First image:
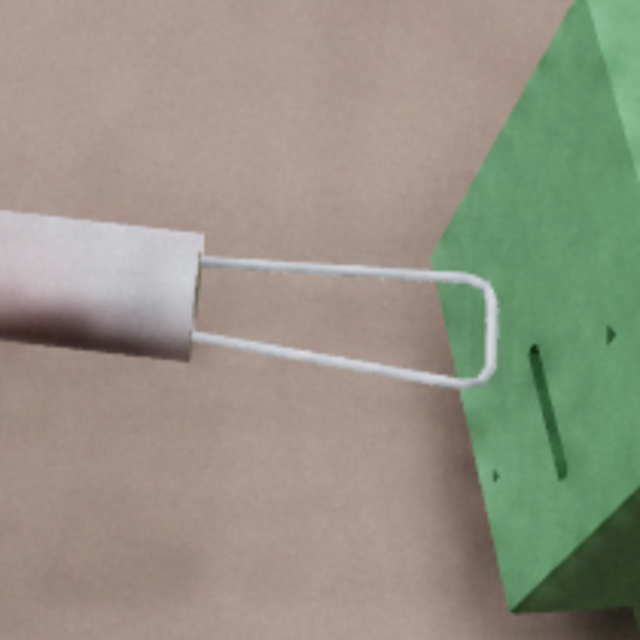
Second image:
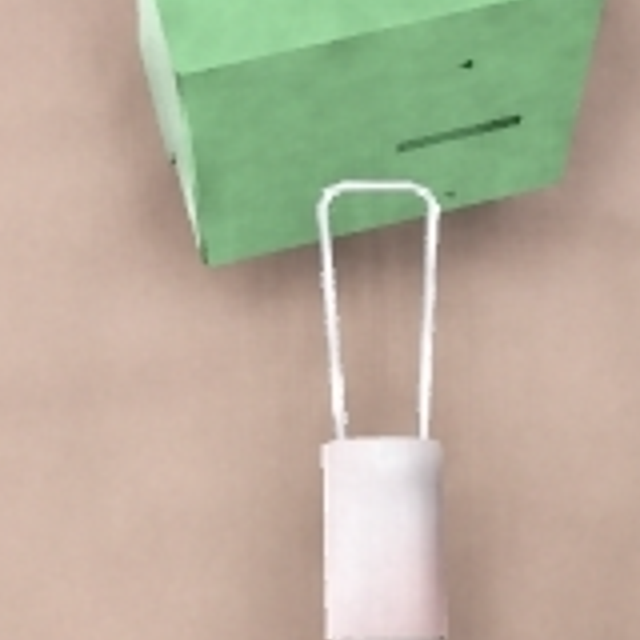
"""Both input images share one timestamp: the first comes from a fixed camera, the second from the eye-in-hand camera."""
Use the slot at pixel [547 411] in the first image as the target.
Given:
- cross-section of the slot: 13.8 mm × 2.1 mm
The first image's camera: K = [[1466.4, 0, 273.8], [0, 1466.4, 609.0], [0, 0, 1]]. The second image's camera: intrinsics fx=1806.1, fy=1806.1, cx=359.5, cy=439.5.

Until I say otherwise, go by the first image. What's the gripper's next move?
Tilt the gripped object's rear end 7 degrees toward the bottom of the picture and 15 degrees to the near side, pivoting on its leading end. Shift the gripped object 7.2 mm toward the bottom of the picture and 6.6 mm to the near side. Then guide it straight in.
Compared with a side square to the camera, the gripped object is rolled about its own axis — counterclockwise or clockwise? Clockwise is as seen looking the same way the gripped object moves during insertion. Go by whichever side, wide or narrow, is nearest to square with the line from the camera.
counterclockwise
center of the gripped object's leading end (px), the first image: [497, 334]
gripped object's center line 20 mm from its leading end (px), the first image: [286, 311]
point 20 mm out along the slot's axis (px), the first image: [340, 417]
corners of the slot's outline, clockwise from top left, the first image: [536, 340], [569, 474], [559, 484], [527, 352]
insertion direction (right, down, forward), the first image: [0.96, -0.06, 0.27]
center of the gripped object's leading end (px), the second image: [377, 180]
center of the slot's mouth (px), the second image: [459, 133]
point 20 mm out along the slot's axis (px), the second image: [515, 300]
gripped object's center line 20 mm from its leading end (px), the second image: [381, 365]
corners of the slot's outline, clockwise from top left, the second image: [396, 143], [522, 113], [521, 124], [395, 153]
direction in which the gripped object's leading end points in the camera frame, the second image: [-0.02, -0.98, 0.20]
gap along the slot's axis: 2.0 mm
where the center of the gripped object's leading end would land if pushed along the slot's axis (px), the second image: [371, 164]
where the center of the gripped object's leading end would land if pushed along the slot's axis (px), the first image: [517, 334]
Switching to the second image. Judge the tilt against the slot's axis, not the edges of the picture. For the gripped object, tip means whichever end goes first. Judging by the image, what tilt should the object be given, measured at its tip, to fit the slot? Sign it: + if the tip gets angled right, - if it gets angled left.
-15°
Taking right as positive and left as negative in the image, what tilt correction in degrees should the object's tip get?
-15°
